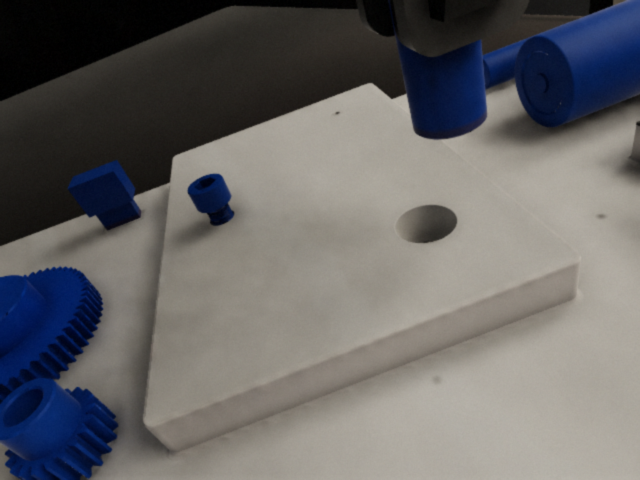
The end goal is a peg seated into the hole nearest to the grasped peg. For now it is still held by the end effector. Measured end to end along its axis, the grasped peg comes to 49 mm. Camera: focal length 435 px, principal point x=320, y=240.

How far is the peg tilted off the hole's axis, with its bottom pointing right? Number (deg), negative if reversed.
+2
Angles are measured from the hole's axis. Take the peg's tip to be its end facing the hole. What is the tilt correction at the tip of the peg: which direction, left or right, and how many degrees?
Left, 2°
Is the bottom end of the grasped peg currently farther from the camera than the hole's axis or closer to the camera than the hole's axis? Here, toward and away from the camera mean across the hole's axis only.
closer
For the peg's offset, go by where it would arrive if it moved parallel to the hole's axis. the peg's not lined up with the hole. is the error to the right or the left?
to the right
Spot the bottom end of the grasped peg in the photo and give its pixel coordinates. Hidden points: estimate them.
x=449, y=122
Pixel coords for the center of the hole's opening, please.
x=425, y=222
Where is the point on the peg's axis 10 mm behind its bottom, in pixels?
x=443, y=79
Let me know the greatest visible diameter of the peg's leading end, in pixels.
75
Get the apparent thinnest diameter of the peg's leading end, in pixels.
32
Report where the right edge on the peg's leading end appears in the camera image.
x=487, y=114
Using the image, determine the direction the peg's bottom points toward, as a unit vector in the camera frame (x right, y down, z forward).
[0.30, 0.75, 0.58]
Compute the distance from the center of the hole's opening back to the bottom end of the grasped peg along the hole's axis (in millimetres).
30
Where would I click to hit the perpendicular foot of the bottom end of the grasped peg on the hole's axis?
x=408, y=124
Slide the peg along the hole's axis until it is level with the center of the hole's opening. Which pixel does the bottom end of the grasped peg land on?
x=460, y=225
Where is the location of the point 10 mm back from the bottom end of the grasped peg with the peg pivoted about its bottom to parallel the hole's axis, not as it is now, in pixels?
x=445, y=79
